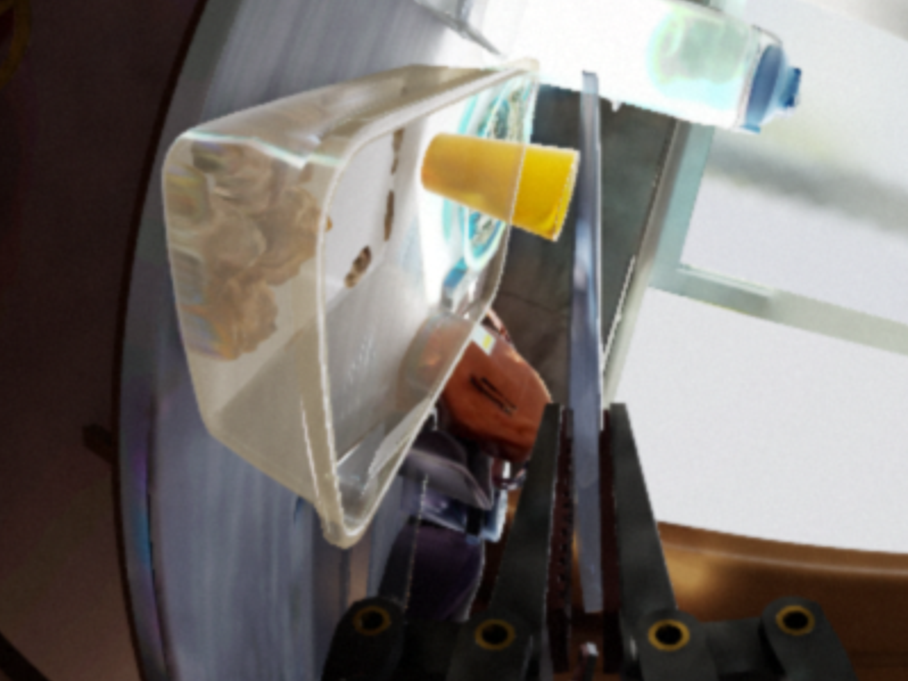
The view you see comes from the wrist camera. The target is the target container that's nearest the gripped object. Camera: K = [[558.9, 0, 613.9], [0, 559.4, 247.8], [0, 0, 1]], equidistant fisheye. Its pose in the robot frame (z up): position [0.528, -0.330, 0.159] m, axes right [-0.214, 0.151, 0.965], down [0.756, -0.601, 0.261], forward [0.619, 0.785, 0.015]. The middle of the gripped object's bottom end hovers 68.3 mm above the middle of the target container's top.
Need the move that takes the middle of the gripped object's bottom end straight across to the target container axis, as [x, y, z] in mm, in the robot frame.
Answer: [-10.4, 8.2, 0.0]
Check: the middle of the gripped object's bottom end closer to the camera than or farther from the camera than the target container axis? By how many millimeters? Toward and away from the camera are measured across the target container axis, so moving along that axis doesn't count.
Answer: Can't tell exactly from this view: probably between 8.0 mm closer and 11.0 mm farther. A closer look or another angle would help.
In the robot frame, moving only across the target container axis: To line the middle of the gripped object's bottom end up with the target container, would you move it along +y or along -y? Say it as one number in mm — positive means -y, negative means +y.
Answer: -8.2
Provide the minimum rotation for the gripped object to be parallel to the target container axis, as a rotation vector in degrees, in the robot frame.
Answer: [11, 11, 0]
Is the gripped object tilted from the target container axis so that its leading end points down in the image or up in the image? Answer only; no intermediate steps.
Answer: Down
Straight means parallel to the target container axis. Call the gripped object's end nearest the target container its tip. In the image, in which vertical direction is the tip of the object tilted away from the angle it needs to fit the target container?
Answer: Down
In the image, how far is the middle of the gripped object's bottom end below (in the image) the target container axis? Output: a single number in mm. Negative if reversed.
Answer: 13.2
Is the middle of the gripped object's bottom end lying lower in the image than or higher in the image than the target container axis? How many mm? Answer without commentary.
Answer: Lower, 13.2 mm
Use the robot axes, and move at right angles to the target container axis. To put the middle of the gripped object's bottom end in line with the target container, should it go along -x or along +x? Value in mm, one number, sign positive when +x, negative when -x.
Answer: -10.4
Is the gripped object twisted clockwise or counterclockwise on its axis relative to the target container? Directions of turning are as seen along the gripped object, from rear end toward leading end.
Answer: Counterclockwise
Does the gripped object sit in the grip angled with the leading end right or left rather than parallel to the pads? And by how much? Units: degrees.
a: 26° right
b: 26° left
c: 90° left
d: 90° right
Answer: c
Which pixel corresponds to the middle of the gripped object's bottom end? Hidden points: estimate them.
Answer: (579,320)
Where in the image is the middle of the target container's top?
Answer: (454,258)
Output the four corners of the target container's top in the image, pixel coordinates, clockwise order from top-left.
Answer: (314,142), (546,55), (498,292), (344,573)
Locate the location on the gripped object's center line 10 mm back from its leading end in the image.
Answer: (599,320)
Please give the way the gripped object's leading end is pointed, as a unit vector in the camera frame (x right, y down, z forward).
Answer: [-1.00, 0.01, -0.04]
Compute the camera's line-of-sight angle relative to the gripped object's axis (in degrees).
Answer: 88°
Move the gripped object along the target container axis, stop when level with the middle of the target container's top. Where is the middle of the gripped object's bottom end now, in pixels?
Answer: (448,283)
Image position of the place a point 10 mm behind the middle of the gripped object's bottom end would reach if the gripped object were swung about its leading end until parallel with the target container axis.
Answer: (599,326)
